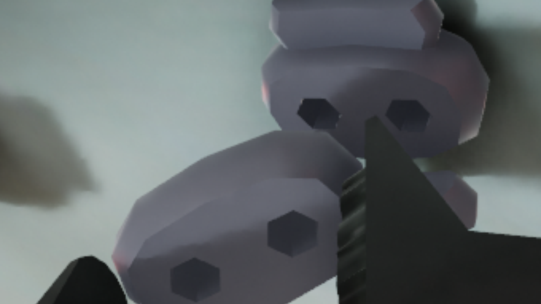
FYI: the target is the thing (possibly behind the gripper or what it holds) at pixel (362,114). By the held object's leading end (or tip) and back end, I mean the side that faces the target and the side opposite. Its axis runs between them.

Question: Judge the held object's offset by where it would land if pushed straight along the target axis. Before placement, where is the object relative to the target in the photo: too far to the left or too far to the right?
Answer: It's too far to the left.

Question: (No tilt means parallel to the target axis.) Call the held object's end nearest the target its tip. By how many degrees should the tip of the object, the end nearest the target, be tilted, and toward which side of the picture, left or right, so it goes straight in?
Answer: 13.9° to the right

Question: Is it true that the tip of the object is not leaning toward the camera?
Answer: Yes
